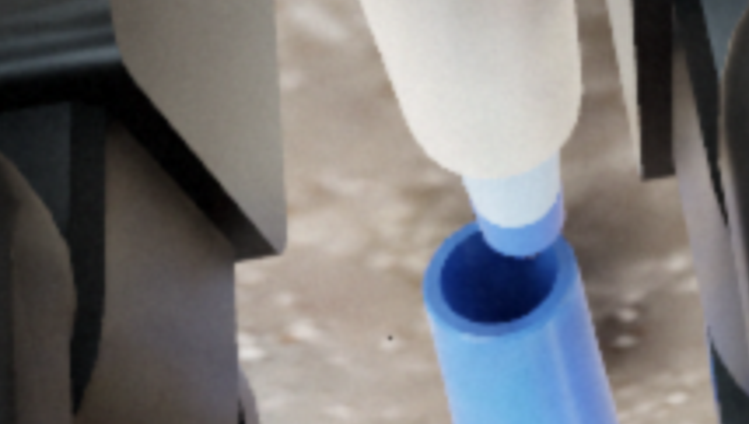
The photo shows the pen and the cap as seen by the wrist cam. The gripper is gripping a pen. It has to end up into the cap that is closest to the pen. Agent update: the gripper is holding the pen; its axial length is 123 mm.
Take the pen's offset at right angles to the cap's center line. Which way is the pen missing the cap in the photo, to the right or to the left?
It's missing it to the right.

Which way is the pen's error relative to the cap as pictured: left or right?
Right

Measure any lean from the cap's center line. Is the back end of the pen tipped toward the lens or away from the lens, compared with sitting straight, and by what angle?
Toward the lens, 12.7°

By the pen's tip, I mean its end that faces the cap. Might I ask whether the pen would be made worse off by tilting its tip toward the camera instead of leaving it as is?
No
